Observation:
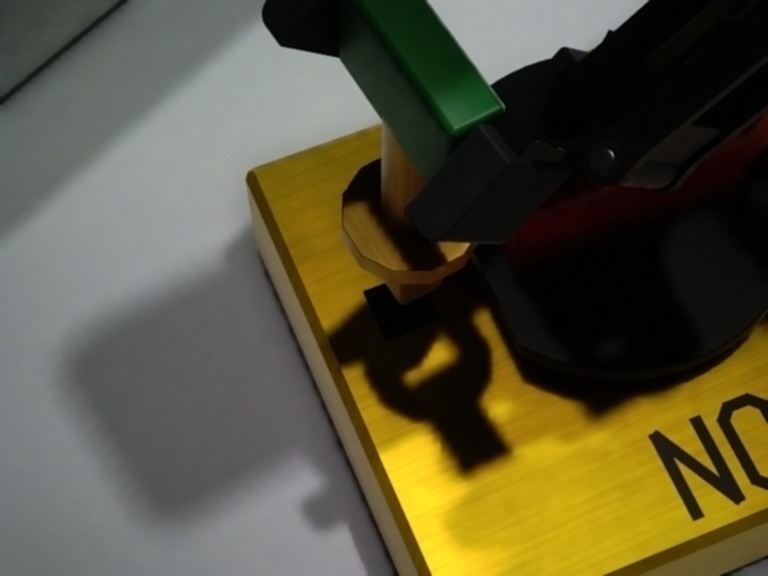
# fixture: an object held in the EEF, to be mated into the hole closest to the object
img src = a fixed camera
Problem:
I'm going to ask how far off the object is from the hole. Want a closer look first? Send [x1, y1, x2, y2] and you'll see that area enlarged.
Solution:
[320, 200, 560, 440]
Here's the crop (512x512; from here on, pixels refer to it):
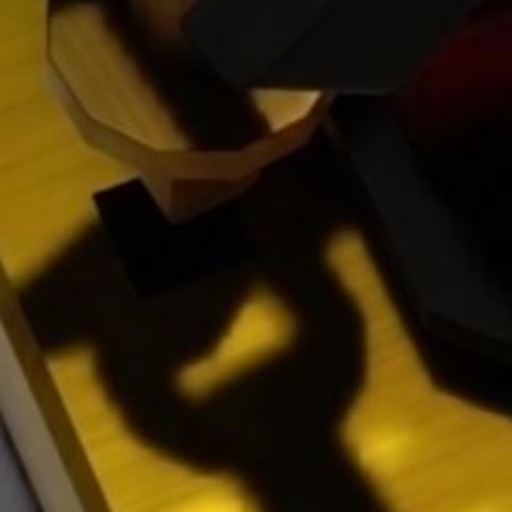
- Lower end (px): [188, 178]
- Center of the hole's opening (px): [174, 225]
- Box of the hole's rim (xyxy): [99, 158, 251, 293]
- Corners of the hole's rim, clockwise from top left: [99, 197], [205, 158], [251, 253], [143, 293]
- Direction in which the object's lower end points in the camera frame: [-0.01, 0.47, 0.88]
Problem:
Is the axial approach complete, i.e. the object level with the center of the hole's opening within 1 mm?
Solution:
No
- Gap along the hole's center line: 14.9 mm
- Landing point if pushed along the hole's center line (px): [187, 254]
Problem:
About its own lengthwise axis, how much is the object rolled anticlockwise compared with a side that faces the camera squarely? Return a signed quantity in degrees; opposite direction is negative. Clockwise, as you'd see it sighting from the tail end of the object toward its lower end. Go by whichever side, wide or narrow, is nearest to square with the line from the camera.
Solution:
33
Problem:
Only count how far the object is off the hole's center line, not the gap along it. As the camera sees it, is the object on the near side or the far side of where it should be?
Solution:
the near side
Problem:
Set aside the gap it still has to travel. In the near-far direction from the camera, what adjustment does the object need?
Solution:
Move it farther from the camera.
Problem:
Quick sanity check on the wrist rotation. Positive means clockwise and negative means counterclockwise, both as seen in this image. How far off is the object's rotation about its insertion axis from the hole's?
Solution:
-8°
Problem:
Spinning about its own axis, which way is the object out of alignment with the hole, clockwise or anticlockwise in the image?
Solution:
It's out anticlockwise.
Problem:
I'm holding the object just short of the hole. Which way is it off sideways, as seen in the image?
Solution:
Right.
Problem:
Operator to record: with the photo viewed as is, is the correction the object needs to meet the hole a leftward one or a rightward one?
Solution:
Leftward
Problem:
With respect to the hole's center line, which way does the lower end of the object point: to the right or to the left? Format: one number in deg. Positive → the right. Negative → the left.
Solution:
-1
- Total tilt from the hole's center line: 1°
